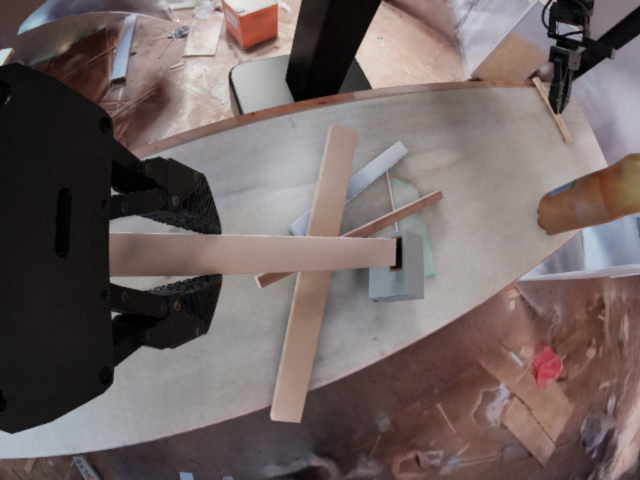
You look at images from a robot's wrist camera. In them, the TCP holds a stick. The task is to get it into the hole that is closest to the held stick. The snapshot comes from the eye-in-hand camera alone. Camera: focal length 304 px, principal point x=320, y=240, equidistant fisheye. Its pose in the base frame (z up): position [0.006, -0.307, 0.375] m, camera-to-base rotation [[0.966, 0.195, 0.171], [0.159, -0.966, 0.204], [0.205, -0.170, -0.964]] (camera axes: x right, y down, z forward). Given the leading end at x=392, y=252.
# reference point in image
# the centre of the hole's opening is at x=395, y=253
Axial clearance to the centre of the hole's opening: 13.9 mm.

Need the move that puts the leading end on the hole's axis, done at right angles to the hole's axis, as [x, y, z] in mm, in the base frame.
[-2.7, 1.9, -5.6]
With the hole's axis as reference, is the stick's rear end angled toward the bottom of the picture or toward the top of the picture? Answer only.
down
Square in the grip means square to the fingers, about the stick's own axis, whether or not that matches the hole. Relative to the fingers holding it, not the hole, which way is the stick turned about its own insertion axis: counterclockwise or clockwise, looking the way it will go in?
Clockwise
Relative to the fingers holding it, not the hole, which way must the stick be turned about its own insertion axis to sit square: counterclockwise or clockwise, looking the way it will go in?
Counterclockwise
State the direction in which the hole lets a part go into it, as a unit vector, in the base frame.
[0.90, 0.00, -0.44]
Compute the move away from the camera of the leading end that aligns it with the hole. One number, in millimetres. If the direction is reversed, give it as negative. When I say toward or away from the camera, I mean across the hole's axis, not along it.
6.5
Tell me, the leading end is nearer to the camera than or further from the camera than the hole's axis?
nearer
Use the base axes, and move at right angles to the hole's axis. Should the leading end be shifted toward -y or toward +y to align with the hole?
+y
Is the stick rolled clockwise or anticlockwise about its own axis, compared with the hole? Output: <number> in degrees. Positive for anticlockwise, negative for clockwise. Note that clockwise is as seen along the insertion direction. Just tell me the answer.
-14
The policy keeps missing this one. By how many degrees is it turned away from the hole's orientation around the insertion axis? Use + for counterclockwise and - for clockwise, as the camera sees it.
-14°
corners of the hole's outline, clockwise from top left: x=390, y=240, x=401, y=237, x=401, y=267, x=390, y=269
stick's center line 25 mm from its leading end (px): x=374, y=252
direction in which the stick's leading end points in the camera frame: [0.82, 0.01, 0.58]
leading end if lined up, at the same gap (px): x=387, y=250
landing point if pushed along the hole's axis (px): x=400, y=255
